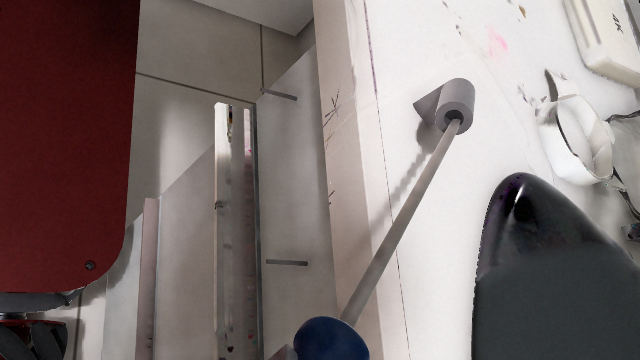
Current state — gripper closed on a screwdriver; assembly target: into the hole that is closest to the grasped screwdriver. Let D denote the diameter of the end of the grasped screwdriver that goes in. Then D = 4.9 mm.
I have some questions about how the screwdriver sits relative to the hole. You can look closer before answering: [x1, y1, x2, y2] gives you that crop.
[400, 70, 500, 170]
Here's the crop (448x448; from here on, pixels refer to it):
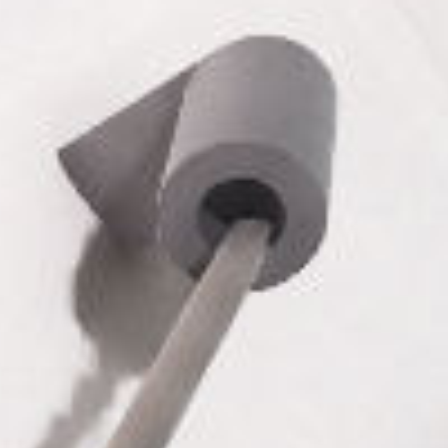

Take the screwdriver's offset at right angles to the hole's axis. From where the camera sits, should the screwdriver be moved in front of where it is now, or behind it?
behind

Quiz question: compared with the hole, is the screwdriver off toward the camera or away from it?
Toward it

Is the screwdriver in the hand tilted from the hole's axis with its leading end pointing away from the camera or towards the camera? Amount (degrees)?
Towards, 2°

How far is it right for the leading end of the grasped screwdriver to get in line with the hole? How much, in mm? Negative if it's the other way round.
-2

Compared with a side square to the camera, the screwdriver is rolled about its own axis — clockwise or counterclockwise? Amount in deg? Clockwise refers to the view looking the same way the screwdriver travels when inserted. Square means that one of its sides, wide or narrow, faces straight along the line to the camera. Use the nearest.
Counterclockwise, 17°

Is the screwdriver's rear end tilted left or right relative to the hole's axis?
Left

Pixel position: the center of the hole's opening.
[240, 218]

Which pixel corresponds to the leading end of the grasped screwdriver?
[259, 221]

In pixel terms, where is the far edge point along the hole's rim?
[234, 258]

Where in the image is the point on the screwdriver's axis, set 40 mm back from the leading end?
[167, 391]

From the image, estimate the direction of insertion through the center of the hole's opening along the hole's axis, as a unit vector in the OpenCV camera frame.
[0.29, -0.49, 0.82]

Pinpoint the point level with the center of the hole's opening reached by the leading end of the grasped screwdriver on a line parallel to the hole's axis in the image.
[261, 211]

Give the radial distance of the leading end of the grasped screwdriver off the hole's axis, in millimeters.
2 mm
